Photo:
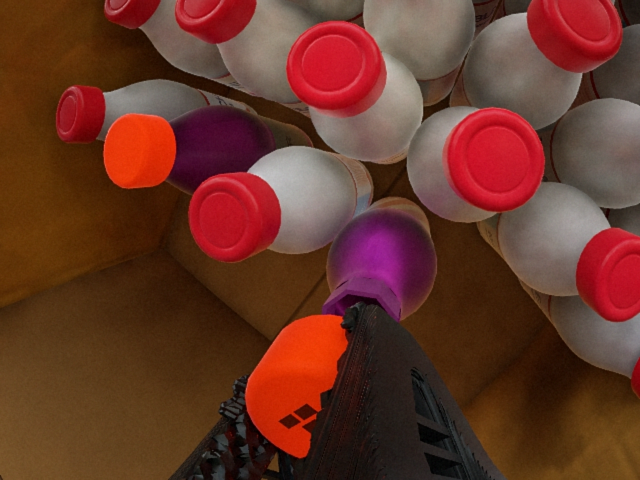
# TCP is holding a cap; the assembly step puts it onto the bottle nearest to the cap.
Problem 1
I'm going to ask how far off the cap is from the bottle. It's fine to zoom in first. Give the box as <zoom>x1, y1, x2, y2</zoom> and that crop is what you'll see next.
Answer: <zoom>280, 180, 580, 480</zoom>
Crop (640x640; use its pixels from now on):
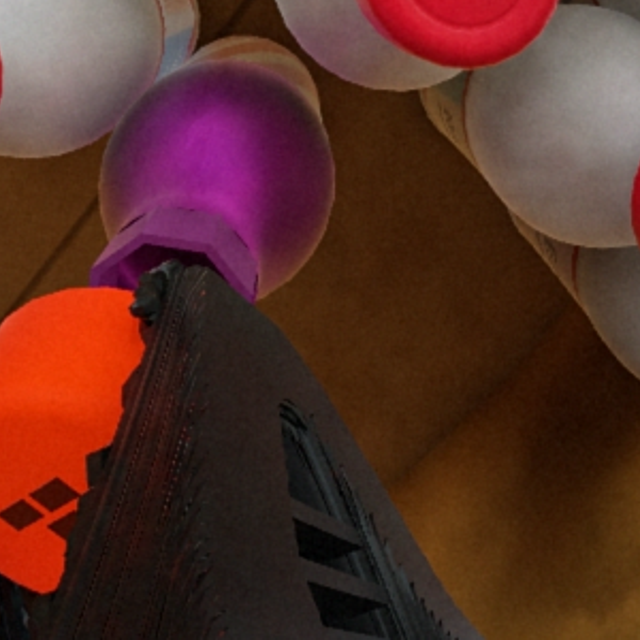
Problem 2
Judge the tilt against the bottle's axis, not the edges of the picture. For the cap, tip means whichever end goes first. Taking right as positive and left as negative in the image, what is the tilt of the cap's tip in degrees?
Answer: -2°
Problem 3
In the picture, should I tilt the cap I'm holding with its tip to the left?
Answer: No
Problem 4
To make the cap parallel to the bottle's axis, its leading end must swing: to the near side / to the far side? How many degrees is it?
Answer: Far side, 5°
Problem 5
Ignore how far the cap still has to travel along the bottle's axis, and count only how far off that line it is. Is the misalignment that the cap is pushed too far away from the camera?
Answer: No
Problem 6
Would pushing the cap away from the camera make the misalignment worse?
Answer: No
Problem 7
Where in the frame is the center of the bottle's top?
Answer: x=166, y=313
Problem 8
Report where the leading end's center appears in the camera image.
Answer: x=117, y=412
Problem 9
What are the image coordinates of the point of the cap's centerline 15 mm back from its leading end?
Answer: x=74, y=518
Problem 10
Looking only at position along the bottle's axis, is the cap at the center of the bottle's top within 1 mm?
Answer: No
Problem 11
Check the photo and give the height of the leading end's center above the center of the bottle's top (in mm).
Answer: 29.4 mm
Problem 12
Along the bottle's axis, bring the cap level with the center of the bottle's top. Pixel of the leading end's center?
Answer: x=169, y=293
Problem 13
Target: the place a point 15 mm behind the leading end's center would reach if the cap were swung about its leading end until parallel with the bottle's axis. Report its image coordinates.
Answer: x=73, y=508
